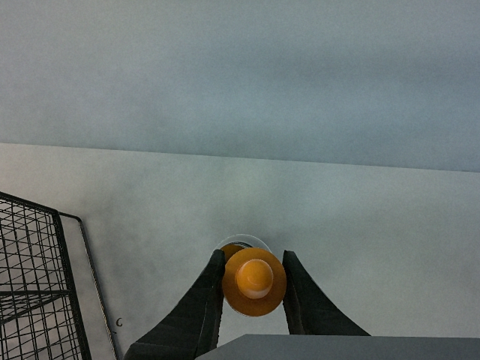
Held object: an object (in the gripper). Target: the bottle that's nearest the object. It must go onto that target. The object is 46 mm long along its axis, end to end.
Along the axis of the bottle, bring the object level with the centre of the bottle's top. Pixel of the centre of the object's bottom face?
(253, 282)
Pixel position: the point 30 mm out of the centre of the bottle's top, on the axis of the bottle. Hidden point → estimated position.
(224, 266)
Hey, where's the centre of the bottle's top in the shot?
(232, 267)
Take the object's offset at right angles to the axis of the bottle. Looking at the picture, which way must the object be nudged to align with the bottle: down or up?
Up
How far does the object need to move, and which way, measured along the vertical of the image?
7.8 mm toward the top
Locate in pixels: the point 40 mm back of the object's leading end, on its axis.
(257, 276)
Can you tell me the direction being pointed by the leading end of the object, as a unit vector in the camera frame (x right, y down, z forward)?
[0.00, 0.42, 0.91]
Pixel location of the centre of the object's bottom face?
(252, 283)
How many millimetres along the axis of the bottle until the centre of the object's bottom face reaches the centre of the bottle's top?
Unclear when looking along the axis: about 6 to 22 mm. A side view would help.
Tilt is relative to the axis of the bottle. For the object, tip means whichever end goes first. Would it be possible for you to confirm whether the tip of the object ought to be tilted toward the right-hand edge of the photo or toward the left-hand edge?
It ought to be tilted toward the right-hand edge.
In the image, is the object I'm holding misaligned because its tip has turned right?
No
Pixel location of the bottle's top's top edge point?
(232, 244)
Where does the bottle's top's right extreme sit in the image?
(254, 267)
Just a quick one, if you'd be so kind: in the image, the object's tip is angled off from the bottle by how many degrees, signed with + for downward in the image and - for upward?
+6°
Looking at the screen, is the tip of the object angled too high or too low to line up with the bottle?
Too low
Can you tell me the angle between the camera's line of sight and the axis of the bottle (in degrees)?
6°
